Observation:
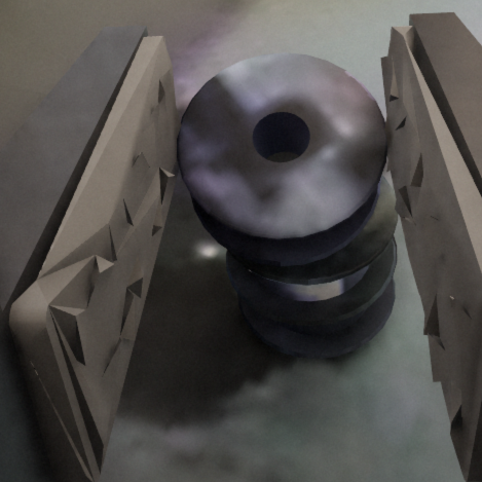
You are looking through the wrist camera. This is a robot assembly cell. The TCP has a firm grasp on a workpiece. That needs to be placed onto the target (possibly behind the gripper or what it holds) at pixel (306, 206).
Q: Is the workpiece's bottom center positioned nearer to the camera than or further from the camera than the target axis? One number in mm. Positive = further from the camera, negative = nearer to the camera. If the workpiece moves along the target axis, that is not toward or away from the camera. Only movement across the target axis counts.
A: -0.3
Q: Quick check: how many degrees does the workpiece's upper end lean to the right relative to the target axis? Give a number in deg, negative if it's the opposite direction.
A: 1
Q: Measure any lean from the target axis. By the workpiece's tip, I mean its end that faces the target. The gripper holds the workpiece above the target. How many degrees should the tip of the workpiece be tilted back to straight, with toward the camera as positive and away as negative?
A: +19°
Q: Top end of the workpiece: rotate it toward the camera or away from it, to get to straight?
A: Away
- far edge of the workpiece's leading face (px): (277, 94)
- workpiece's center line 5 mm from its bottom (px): (282, 154)
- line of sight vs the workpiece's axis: 26 deg
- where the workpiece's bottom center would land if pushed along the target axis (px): (288, 210)
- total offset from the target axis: 2.2 mm
